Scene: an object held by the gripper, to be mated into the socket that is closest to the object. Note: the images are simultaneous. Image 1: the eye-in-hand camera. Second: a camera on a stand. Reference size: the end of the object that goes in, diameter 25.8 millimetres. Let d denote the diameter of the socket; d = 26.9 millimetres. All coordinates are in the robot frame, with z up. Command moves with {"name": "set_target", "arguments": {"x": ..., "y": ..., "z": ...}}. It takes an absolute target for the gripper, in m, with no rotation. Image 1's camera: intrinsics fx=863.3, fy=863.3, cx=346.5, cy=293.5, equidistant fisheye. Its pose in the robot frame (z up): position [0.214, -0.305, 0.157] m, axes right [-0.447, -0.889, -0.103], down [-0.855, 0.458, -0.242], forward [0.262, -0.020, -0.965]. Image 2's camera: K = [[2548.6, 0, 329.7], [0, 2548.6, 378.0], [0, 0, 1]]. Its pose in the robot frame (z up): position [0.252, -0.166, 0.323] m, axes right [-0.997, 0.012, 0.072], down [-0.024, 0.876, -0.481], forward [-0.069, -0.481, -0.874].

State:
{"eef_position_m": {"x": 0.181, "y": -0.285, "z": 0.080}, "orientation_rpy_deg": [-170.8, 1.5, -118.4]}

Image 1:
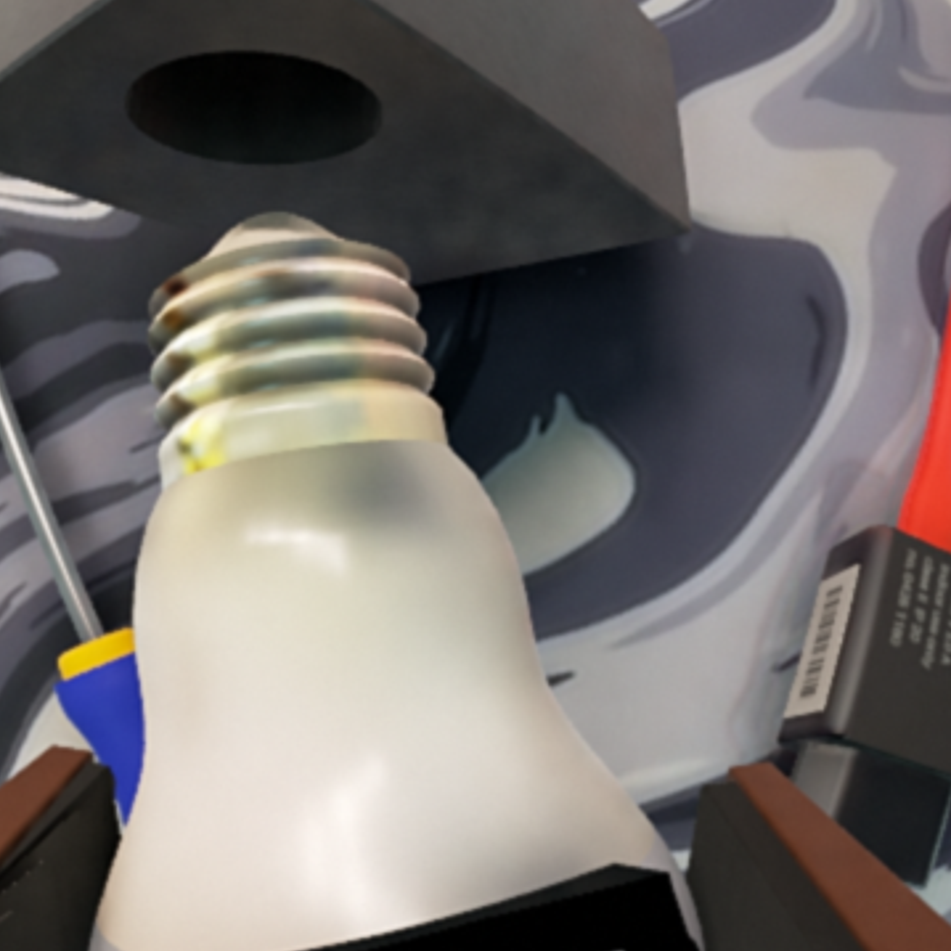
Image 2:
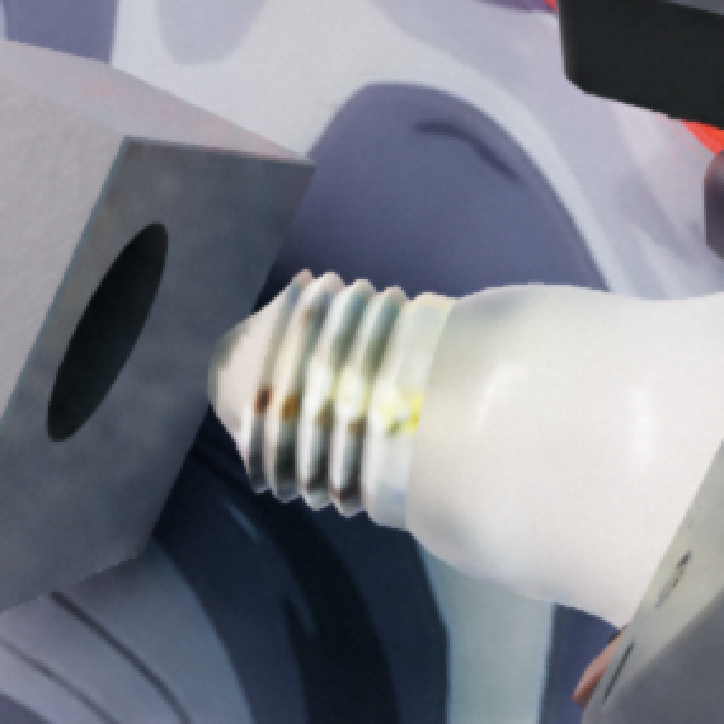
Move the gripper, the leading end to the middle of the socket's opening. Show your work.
Now at {"x": 0.181, "y": -0.285, "z": 0.080}
Move by {"x": 0.012, "y": -0.004, "z": 0.000}
x: 0.181 + 0.012 = 0.193
y: -0.285 - 0.004 = -0.289
z: 0.080 + 0.000 = 0.080
So: {"name": "set_target", "arguments": {"x": 0.193, "y": -0.289, "z": 0.080}}

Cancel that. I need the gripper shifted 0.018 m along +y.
{"name": "set_target", "arguments": {"x": 0.181, "y": -0.267, "z": 0.080}}
